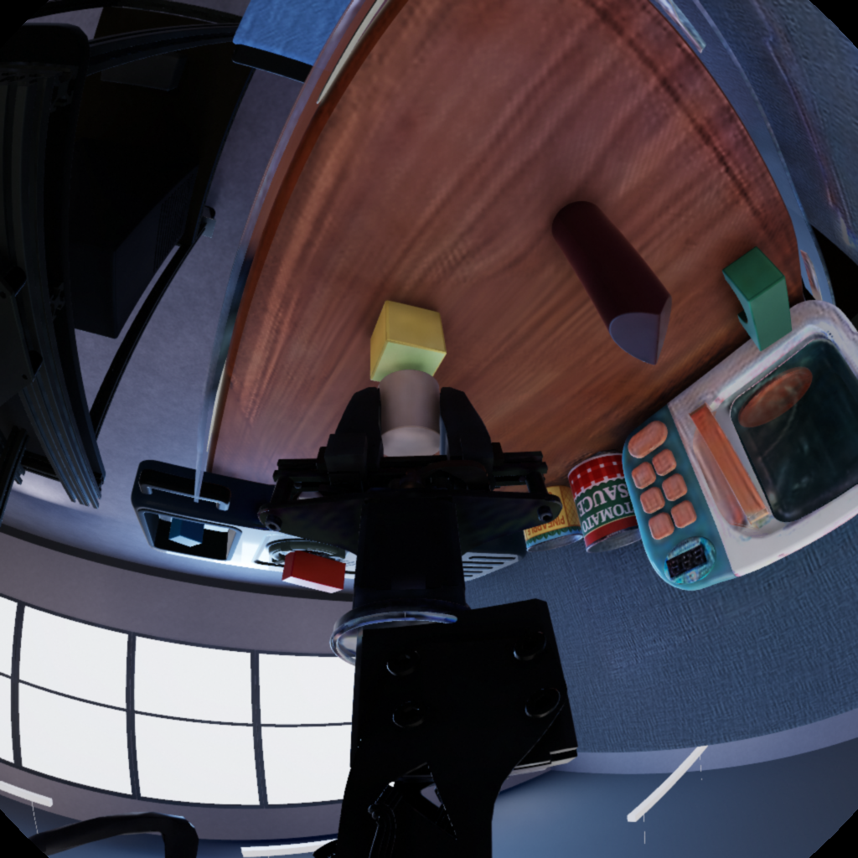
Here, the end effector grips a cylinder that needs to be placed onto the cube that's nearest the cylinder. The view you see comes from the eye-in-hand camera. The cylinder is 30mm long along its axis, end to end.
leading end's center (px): [408, 389]
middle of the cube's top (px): [407, 367]
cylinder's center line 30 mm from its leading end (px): [410, 444]
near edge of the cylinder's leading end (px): [406, 369]
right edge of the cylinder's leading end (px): [439, 387]
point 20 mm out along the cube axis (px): [409, 399]
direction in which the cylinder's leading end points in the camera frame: [-0.05, -0.85, 0.53]
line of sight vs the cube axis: 48°
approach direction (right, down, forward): [-0.09, -0.83, 0.55]
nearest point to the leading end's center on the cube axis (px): [408, 384]
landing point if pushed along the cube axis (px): [407, 372]

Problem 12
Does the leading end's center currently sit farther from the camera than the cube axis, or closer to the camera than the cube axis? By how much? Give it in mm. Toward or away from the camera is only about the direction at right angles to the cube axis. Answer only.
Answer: farther, 3.7 mm

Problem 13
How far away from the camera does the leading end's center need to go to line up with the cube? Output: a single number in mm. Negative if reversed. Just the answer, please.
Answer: -3.7

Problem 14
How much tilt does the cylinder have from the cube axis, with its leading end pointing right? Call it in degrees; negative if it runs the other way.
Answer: 2

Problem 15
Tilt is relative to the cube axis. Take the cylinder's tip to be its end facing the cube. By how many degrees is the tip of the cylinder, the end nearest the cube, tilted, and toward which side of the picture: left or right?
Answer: 2° to the right
